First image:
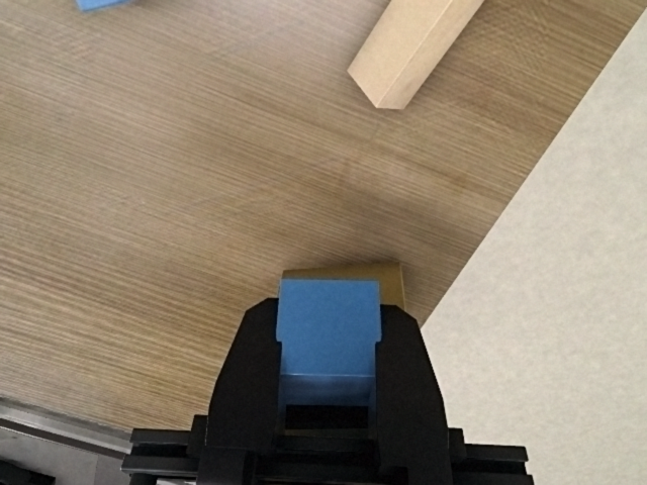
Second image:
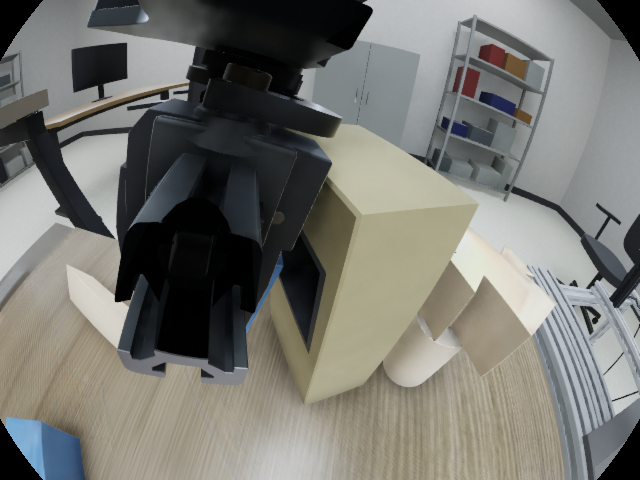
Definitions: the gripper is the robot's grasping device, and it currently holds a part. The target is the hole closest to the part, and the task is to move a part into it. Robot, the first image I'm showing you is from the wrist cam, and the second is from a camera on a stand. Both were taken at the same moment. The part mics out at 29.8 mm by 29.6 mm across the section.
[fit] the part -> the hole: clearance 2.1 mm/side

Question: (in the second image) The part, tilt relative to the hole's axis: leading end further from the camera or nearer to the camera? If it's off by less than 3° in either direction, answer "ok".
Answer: Further
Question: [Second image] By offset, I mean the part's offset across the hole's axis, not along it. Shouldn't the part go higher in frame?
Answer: No
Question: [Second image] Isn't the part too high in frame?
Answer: Yes
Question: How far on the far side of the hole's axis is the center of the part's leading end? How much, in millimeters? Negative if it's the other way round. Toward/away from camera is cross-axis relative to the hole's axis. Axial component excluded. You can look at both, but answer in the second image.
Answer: 2.3
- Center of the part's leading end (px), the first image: x=327, y=360
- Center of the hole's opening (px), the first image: x=321, y=380
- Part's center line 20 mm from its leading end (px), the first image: x=328, y=338
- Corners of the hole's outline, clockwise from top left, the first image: x=282, y=347, x=369, y=343, x=370, y=420, x=266, y=423
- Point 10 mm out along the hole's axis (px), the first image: x=317, y=360
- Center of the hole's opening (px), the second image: x=292, y=272
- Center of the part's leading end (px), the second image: x=259, y=268
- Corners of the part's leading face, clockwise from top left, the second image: x=274, y=206, x=284, y=266, x=246, y=334, x=244, y=269
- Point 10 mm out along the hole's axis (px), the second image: x=261, y=277
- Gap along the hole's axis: 9.7 mm
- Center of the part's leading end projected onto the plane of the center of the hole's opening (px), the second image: x=289, y=263
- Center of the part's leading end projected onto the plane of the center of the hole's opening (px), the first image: x=331, y=380
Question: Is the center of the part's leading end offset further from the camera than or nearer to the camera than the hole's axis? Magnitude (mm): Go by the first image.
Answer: 1.1 mm nearer
